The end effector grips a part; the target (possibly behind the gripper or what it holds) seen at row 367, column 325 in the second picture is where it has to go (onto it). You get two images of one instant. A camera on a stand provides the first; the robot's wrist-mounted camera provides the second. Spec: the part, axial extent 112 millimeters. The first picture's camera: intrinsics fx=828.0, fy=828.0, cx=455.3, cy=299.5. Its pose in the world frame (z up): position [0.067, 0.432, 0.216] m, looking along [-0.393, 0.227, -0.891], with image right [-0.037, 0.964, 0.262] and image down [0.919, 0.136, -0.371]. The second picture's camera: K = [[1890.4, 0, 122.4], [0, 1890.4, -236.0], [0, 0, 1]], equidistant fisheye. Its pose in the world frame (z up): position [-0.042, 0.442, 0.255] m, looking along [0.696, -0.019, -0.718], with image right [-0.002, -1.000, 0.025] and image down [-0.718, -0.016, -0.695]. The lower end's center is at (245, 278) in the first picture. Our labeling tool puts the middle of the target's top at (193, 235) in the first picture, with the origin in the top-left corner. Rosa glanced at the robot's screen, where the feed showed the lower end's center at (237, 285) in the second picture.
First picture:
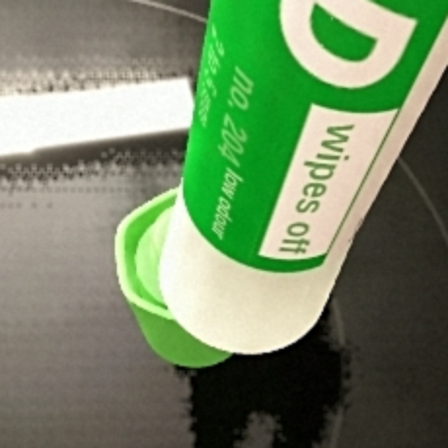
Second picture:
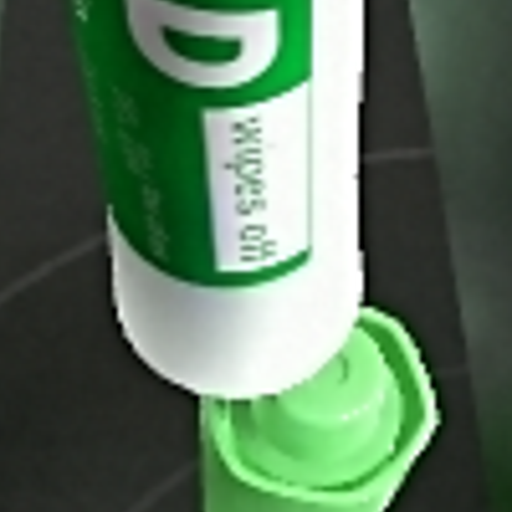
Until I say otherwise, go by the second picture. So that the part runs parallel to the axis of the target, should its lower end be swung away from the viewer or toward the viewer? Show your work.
If it were straight, the part would be seen about 29° from end-on
It's seen about 24° from end-on
Its back end leans 29 - 24 = 5° toward the viewer, so its lower end points away from the viewer
=> toward
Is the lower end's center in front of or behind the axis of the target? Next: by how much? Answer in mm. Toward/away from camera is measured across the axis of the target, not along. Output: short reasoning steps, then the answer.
The second picture: lower end at (237, 285), target at (325, 367)
The first picture: lower end at (245, 278), target at (193, 235)
Let g be the gap along the axis, d the offset away from the second picture's camera, and s the offset to the right in the second picture
s ≈ -8.0 mm
In the second picture it looks 4.5 mm out along the axis: 0.45 g + 0.89 d + 0.05 s = 4.5
In the first picture it looks -5.0 mm out along the axis: 0.44 g - 0.82 d + 0.37 s = -5.0
Solving: g = 2.9 mm, d = 4.0 mm
=> 4.0 mm behind
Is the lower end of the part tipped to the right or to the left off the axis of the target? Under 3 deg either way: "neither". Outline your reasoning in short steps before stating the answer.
Lower end at (237, 285)
30 mm back along its center line: (224, 94)
If it were straight, that would be at (272, 65)
The difference has a component of 40.4 px to the left
At about 15.54 px/mm, that's 40.4 / 15.54 = 2.6 mm
Its back end leans asin(2.6 / 30) = 5° that way, so its lower end points to the right
=> right
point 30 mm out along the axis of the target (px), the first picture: (185, 84)
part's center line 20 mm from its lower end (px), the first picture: (277, 185)
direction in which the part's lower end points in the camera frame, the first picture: [-0.36, 0.42, 0.83]
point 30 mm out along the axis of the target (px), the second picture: (378, 165)
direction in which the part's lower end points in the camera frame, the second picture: [0.08, 0.64, 0.76]
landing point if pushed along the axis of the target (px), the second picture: (235, 303)
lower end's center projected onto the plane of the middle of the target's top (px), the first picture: (245, 287)
